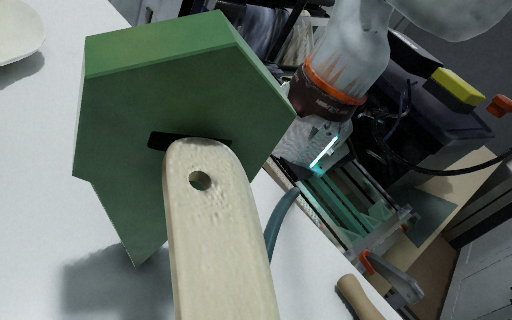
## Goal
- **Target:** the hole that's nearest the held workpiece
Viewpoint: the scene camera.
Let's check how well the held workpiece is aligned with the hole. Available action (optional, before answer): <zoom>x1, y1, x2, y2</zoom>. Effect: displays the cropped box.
<zoom>60, 80, 300, 320</zoom>
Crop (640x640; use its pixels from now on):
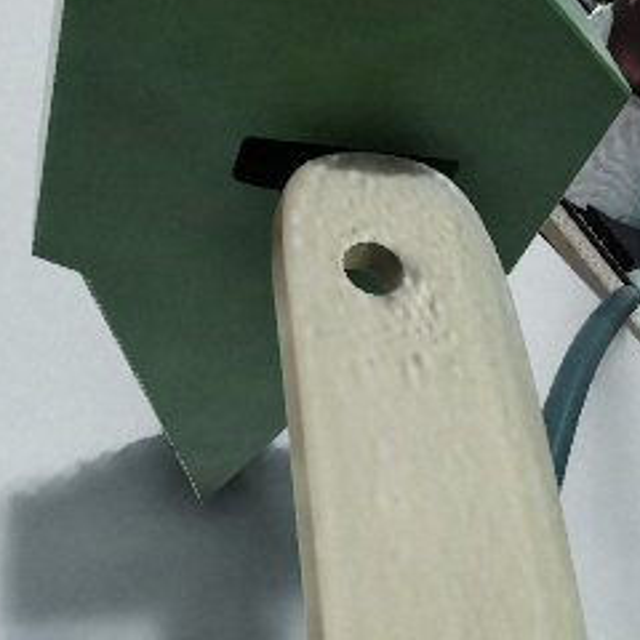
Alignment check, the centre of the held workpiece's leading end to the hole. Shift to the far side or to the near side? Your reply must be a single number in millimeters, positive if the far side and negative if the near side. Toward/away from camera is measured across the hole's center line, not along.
2.6
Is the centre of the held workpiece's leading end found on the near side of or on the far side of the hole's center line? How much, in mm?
near side, 2.6 mm
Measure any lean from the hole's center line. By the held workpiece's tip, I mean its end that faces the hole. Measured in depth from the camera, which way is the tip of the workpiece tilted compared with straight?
Toward the camera
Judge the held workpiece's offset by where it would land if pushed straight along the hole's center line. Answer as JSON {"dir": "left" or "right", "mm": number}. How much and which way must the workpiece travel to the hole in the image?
{"dir": "left", "mm": 3.1}
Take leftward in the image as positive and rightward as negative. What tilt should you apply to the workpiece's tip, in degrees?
5°
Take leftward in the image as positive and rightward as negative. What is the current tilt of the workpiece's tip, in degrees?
-5°
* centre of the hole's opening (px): (350, 173)
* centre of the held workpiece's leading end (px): (373, 165)
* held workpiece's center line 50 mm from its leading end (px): (442, 563)
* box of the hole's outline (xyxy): [232, 138, 459, 200]
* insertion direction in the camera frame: [-0.31, -0.74, 0.59]
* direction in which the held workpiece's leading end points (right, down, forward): [-0.23, -0.81, 0.55]
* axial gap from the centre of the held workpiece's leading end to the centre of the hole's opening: 2.0 mm
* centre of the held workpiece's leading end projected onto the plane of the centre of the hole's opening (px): (369, 154)
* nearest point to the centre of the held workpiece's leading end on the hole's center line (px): (352, 184)
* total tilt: 6 degrees
